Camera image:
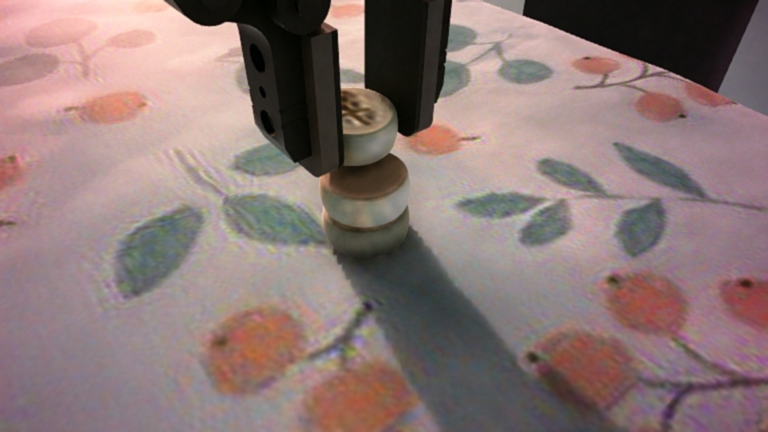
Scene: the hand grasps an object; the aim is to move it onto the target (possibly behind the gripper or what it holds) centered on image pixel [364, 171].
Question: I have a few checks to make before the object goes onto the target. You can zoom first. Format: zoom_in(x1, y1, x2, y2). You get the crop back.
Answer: zoom_in(270, 70, 450, 250)
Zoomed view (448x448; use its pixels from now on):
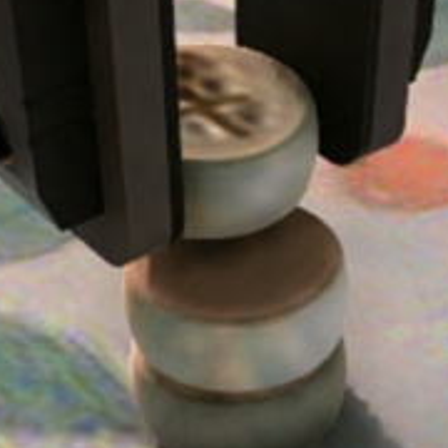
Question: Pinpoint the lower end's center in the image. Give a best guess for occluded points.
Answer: (203, 174)
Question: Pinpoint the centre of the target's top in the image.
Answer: (234, 253)
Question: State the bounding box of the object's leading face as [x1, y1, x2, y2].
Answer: [95, 112, 310, 244]
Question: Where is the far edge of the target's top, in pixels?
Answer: (230, 189)
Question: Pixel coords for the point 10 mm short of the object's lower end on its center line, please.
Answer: (204, 99)
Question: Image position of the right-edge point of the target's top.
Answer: (345, 247)
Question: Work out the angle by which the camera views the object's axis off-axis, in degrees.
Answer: 52.4 degrees
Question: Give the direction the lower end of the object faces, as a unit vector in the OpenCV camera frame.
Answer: [-0.06, 0.70, 0.71]
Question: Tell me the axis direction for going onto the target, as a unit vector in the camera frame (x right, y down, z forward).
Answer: [0.01, 0.74, 0.67]
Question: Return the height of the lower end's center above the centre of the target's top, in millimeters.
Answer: 3.2 mm
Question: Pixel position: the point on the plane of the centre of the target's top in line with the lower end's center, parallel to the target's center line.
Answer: (204, 198)
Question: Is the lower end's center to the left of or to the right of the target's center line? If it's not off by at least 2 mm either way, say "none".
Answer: left
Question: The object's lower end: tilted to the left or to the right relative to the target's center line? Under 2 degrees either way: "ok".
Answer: left
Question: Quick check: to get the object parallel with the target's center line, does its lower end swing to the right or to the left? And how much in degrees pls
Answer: right, 3.7 degrees
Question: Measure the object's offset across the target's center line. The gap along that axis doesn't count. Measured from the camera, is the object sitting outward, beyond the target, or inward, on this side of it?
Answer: Outward
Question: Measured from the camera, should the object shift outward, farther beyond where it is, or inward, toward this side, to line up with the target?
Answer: Inward
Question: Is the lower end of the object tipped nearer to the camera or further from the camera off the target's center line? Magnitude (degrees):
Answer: further, 3.9 degrees
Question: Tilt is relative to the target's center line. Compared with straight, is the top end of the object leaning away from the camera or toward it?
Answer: Toward
